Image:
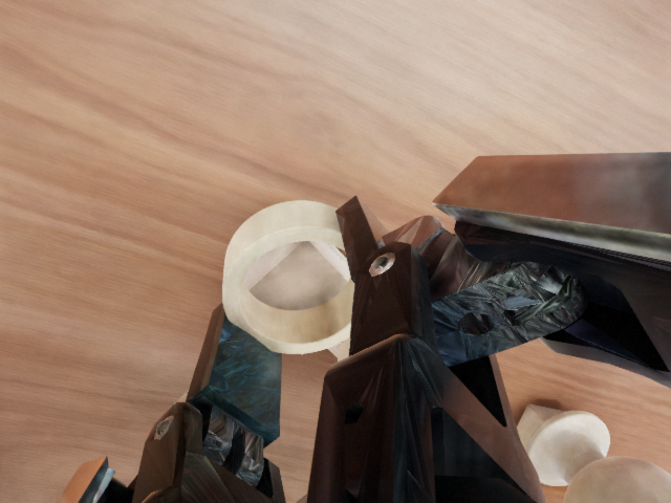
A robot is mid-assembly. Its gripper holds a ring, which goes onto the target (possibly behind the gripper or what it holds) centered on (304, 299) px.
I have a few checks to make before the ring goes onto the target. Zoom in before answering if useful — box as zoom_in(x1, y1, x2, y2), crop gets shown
zoom_in(140, 100, 460, 420)
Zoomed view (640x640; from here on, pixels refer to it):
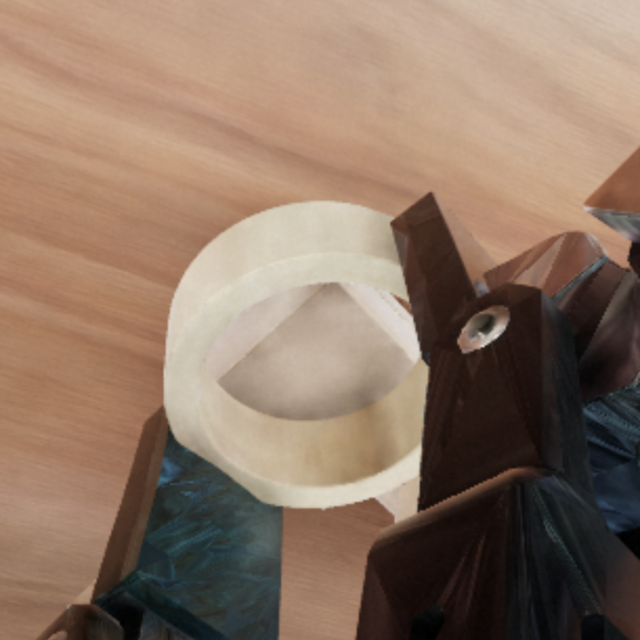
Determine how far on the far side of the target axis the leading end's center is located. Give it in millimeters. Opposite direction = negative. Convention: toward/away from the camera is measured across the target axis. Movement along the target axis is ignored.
-14.5
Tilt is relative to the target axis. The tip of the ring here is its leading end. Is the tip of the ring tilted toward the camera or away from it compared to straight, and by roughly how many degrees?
Toward the camera, 14°
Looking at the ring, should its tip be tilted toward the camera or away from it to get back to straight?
away
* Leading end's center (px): (315, 328)
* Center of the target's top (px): (327, 399)
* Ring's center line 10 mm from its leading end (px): (323, 369)
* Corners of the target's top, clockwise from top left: (194, 399), (332, 275), (453, 399), (323, 513)
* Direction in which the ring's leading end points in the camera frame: [-0.17, -0.52, 0.84]
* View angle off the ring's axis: 34°
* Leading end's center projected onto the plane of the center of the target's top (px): (312, 312)
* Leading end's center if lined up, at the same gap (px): (330, 420)
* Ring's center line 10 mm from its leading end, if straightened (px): (320, 353)
